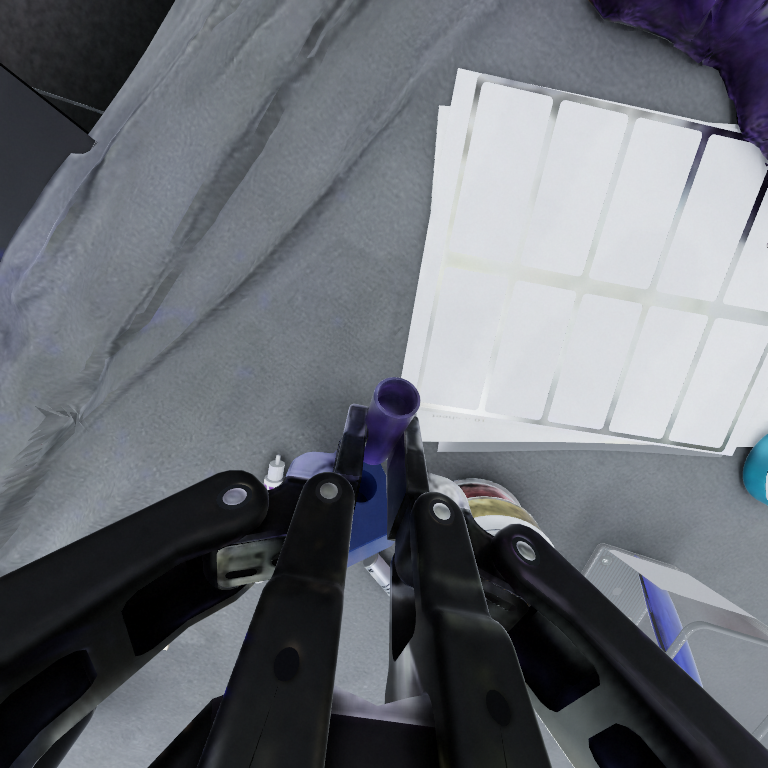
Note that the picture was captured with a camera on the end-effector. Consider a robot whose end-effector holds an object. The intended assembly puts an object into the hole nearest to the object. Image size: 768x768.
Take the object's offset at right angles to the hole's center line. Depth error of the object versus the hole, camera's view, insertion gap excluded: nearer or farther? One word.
farther

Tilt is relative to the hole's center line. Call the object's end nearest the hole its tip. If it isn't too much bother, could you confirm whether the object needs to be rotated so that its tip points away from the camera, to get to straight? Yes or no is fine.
No

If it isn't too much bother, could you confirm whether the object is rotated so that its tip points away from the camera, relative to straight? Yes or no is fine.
Yes
